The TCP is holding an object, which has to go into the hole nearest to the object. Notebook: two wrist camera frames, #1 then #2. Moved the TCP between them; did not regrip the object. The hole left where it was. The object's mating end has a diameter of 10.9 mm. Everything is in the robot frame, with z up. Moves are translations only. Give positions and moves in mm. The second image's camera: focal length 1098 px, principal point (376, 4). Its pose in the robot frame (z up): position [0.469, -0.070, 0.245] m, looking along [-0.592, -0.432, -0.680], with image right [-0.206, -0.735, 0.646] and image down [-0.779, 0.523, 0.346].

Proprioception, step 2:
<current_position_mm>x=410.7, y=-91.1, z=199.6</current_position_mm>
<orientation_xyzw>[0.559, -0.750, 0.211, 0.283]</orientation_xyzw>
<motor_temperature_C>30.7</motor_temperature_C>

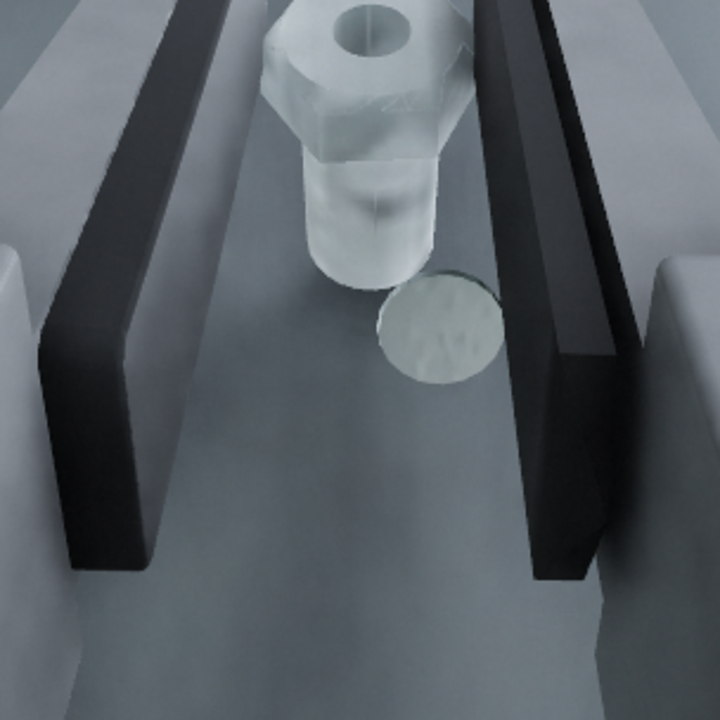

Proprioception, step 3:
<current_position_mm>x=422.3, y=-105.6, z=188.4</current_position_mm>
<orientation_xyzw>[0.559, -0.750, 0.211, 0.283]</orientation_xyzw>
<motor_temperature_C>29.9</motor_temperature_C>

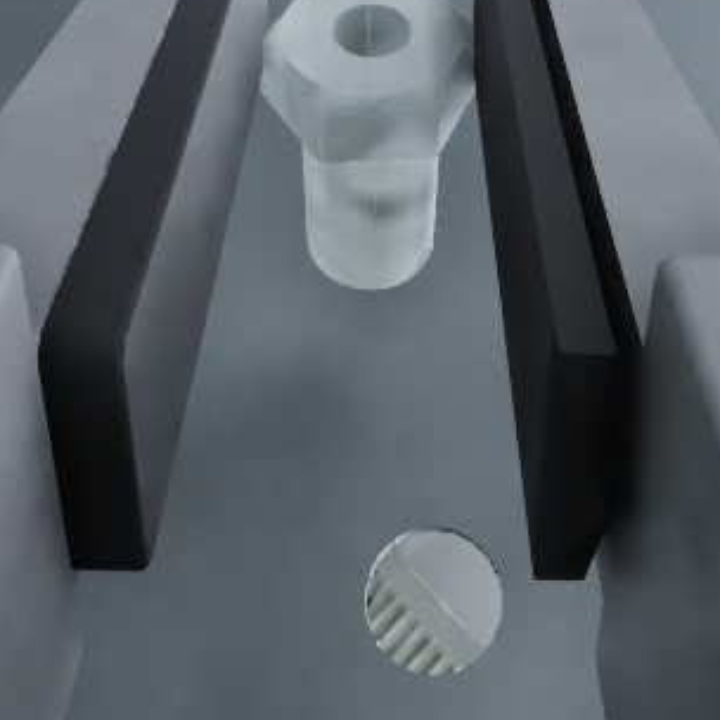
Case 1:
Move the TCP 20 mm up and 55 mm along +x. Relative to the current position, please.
x=55.0, y=0.0, z=20.0
